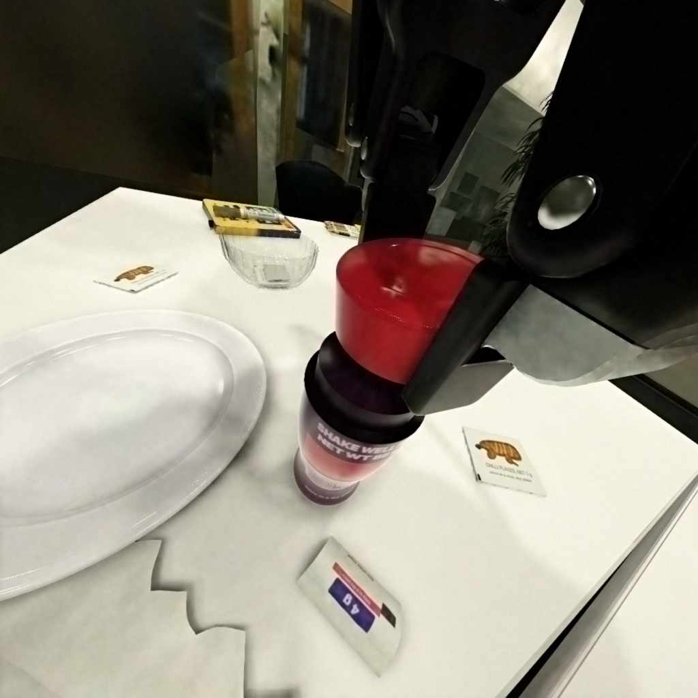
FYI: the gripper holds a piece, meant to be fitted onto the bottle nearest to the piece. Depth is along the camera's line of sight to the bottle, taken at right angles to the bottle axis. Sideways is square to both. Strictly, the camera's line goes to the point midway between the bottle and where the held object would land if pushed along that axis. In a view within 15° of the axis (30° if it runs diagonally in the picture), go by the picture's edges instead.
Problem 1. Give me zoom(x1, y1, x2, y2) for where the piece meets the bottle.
zoom(280, 240, 530, 490)
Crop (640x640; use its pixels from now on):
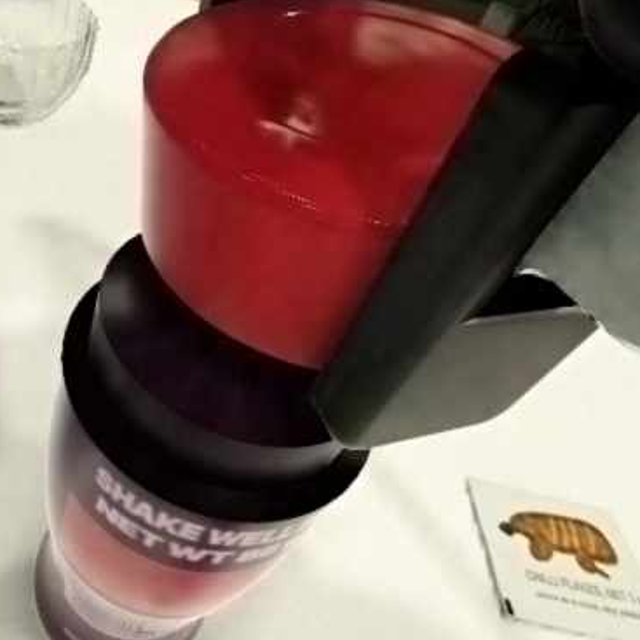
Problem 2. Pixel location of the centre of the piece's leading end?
(324, 220)
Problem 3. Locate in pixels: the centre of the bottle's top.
(246, 312)
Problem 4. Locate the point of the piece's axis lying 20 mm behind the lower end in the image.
(373, 78)
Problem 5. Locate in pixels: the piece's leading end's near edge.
(265, 356)
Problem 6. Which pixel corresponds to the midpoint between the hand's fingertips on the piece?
(295, 258)
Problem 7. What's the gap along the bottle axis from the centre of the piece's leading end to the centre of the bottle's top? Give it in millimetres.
14 mm
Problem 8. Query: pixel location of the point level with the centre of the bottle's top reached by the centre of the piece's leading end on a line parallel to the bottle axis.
(286, 293)
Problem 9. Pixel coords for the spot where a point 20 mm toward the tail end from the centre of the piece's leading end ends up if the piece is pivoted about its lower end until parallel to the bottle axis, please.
(399, 76)
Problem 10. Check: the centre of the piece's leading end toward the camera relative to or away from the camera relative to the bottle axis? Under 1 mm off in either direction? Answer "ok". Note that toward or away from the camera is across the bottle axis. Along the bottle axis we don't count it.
away
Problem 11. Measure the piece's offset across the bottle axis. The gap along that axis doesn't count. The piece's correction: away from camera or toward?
Toward the camera.
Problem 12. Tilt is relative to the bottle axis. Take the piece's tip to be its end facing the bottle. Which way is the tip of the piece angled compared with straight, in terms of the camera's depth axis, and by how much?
Away from the camera, 8.4°
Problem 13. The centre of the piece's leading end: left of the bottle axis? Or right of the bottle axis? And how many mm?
right, 4 mm
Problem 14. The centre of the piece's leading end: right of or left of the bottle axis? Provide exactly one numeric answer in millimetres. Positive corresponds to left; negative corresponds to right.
-4
